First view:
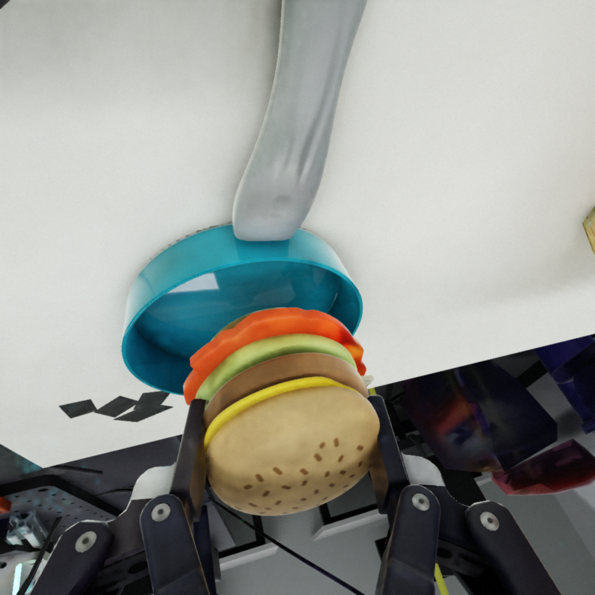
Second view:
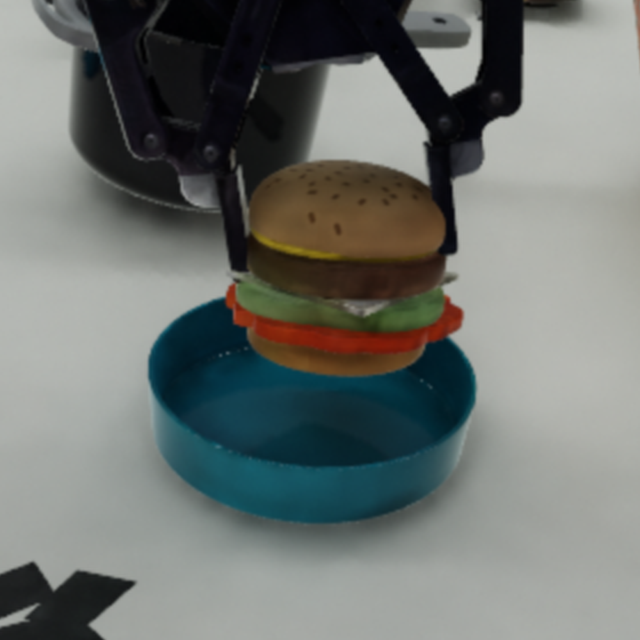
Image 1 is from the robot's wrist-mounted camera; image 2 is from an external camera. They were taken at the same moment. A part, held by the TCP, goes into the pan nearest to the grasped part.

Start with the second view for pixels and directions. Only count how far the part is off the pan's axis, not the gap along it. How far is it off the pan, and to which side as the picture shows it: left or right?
6.0 mm to the right

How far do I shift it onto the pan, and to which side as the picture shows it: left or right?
6.0 mm to the left

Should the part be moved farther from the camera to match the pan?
No

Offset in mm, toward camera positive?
-2.3 mm

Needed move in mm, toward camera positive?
2.3 mm

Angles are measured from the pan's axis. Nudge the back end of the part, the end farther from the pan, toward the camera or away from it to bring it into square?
Toward the camera

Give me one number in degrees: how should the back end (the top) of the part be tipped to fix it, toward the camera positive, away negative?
+12°

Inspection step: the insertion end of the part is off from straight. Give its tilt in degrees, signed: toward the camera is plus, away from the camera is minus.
12°
